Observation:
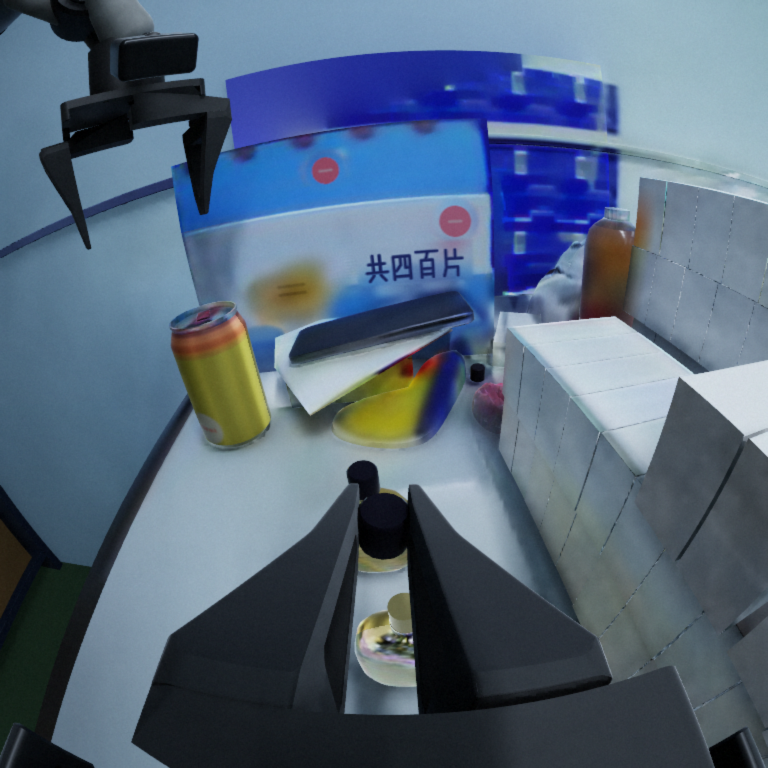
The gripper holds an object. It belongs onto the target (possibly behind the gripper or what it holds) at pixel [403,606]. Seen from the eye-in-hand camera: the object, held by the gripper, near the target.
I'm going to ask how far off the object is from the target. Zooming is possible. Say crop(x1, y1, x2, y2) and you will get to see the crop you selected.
crop(320, 490, 470, 640)
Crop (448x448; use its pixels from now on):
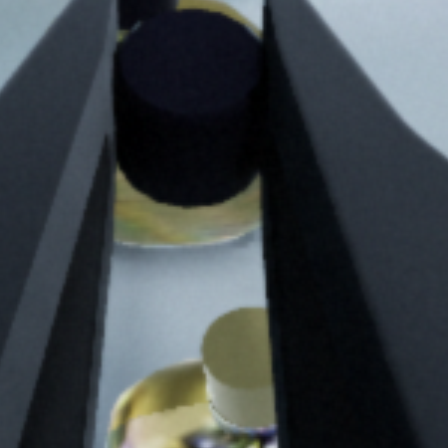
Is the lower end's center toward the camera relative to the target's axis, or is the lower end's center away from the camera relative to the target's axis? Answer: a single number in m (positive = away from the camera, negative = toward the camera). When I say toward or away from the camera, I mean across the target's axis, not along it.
0.0062
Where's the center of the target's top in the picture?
x=249, y=347
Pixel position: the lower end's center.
x=190, y=149
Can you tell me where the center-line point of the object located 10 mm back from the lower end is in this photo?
x=191, y=86
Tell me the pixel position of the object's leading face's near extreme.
x=199, y=211
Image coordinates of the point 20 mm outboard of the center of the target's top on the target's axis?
x=237, y=263
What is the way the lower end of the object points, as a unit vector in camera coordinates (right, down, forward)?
[-0.01, 0.86, 0.51]
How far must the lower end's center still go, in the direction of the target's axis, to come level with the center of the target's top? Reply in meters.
0.0332 m
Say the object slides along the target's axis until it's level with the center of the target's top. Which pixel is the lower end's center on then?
x=218, y=307
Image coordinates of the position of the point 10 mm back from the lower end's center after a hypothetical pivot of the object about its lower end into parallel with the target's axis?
x=179, y=87
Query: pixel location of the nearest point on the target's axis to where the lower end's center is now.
x=228, y=194
